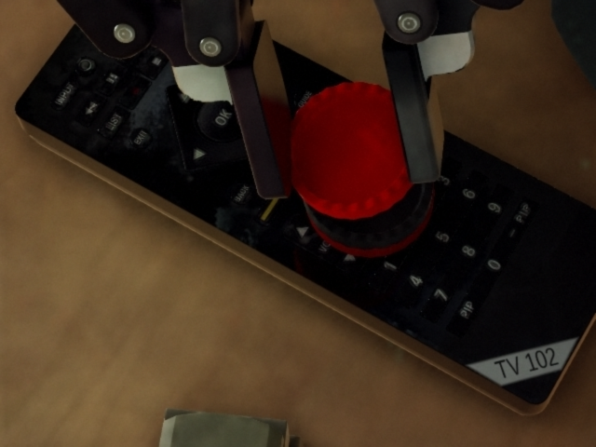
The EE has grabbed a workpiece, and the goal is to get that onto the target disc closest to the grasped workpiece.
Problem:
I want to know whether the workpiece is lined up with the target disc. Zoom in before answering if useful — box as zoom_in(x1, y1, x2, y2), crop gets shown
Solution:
zoom_in(220, 10, 540, 330)
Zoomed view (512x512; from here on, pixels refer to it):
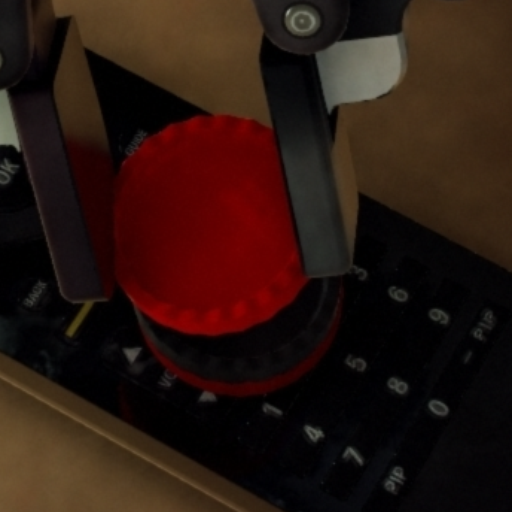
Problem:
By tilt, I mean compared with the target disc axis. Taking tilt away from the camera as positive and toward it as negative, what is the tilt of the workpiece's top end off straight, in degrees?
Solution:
-5°
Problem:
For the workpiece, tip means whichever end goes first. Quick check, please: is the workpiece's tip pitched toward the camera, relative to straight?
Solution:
No
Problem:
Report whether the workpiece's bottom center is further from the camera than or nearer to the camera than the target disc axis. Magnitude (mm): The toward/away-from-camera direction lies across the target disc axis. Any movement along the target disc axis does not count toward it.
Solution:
nearer, 1 mm
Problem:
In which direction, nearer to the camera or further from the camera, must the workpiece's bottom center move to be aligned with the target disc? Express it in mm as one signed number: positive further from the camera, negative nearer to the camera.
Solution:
1
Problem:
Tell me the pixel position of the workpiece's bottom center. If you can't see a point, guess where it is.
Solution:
[217, 231]
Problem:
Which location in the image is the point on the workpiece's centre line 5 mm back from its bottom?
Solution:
[210, 220]
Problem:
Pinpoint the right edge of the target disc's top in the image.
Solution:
[342, 276]
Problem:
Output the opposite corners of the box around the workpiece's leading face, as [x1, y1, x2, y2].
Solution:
[111, 129, 326, 336]
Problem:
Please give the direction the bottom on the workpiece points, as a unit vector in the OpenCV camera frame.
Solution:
[0.24, 0.30, 0.92]
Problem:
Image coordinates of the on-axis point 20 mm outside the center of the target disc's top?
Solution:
[238, 218]
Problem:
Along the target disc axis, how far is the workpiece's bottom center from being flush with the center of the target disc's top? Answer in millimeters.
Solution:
17 mm
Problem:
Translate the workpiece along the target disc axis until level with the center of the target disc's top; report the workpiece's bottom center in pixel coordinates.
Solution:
[216, 278]
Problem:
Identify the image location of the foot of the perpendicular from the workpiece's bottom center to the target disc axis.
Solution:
[238, 225]
